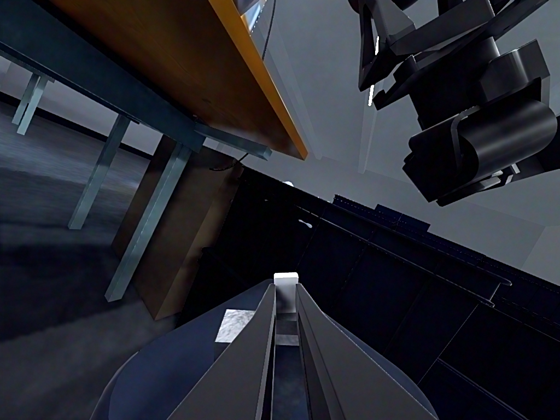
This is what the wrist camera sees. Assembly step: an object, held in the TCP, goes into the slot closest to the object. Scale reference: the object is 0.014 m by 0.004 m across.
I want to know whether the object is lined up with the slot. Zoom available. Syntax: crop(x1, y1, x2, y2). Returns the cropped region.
crop(240, 240, 340, 340)
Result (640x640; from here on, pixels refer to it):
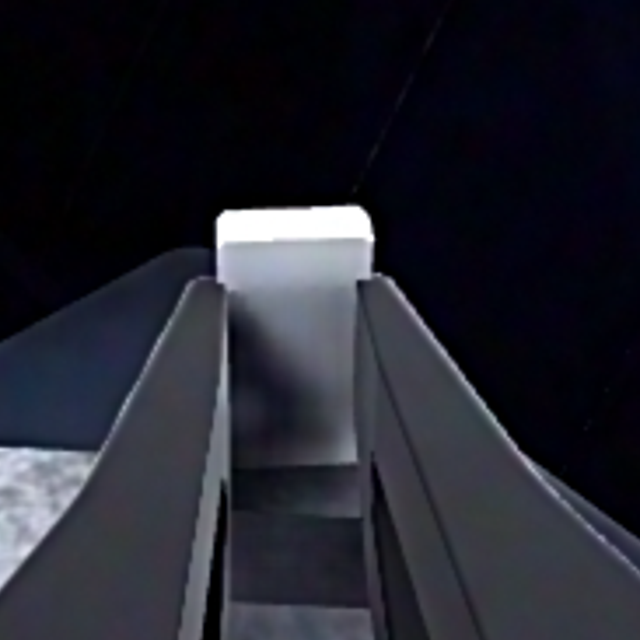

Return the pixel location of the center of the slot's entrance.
[292, 557]

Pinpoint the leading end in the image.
[294, 447]

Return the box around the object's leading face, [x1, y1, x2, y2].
[224, 426, 366, 468]

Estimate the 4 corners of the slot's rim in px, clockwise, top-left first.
[191, 509], [387, 519], [401, 610], [186, 600]

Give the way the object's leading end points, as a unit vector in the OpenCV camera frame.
[0.02, 0.94, 0.34]

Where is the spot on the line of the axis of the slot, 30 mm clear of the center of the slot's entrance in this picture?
[322, 278]

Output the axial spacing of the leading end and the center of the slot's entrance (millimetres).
2.6

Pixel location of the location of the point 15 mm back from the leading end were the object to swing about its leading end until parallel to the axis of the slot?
[307, 320]

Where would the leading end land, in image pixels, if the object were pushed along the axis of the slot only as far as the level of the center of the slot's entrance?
[292, 467]

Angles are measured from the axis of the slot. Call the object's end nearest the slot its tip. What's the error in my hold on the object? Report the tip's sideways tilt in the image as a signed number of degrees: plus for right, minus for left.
5°

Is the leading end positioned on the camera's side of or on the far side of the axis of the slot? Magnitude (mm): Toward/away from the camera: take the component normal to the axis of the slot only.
9.6 mm to the far side

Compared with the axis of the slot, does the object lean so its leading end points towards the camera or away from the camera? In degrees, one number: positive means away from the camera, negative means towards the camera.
6

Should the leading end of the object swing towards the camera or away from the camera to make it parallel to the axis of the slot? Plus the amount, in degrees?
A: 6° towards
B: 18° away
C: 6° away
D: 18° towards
A

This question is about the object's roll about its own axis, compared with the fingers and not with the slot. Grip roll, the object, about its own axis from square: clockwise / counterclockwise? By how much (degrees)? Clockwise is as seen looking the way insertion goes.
1° counterclockwise
